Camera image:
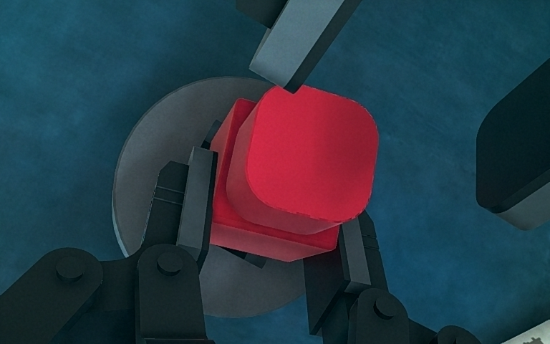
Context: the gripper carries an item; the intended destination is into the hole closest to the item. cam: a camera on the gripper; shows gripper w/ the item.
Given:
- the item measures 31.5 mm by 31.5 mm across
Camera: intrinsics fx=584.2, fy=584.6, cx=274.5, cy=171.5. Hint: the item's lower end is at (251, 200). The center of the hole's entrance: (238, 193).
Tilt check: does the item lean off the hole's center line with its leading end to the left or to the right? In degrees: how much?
0°
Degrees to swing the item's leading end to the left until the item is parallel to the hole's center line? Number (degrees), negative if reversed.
0
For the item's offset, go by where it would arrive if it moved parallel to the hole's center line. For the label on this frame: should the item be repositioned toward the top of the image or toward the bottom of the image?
Top
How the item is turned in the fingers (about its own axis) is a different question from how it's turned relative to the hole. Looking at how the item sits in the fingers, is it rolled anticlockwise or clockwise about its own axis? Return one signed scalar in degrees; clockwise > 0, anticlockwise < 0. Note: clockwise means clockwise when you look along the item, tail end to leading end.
1
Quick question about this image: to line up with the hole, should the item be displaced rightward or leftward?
It should be displaced leftward.
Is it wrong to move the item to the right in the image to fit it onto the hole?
Yes
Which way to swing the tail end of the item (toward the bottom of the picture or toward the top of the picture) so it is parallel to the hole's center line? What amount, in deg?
5° down
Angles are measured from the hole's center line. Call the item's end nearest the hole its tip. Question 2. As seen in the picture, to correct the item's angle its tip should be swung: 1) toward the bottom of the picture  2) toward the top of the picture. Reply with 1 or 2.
2
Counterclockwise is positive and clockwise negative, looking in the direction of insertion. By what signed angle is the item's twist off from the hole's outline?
+14°
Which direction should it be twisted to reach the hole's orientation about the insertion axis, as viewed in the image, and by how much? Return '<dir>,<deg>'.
clockwise,14
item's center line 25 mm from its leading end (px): (273, 183)
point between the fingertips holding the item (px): (262, 205)
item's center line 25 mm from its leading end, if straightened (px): (273, 191)
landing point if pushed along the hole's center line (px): (246, 201)
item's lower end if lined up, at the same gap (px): (243, 191)
